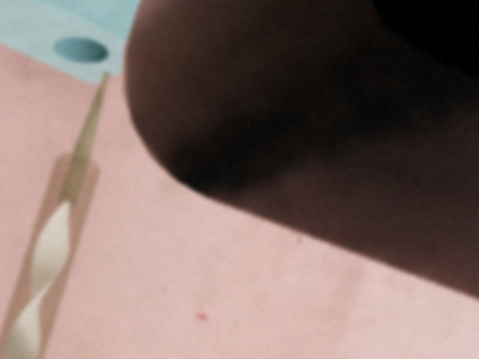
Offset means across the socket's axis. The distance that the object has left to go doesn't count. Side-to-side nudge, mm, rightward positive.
-5.0 mm
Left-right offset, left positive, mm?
-5.0 mm
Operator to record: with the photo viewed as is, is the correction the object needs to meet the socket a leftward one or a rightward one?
Leftward
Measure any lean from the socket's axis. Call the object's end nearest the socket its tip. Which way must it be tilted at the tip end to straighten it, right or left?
left
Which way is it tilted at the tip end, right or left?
right
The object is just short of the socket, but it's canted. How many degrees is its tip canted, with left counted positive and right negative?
-7°
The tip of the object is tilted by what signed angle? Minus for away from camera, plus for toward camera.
-4°
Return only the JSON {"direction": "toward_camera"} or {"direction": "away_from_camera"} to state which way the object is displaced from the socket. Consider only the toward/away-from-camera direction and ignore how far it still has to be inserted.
{"direction": "toward_camera"}
